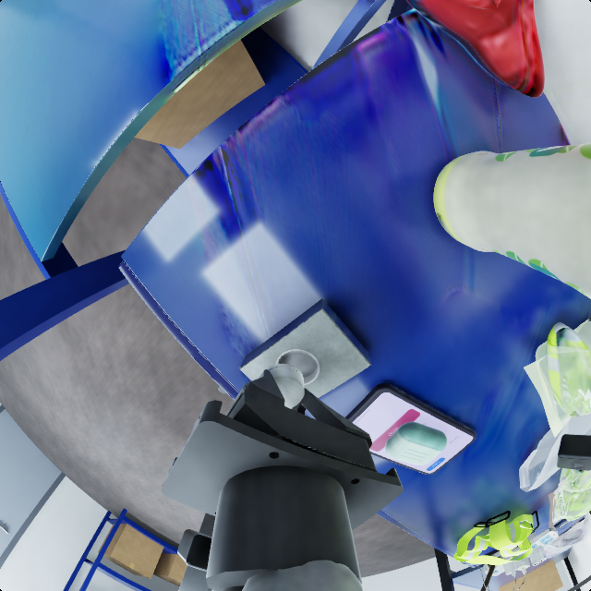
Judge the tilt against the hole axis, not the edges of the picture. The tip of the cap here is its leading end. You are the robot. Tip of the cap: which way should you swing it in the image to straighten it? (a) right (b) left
a

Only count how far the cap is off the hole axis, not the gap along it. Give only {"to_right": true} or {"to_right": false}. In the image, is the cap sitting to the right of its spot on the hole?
{"to_right": false}

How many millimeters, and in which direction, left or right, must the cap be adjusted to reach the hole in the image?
9 mm, right

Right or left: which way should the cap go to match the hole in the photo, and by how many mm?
Right, 9 mm

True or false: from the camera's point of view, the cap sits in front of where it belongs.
False
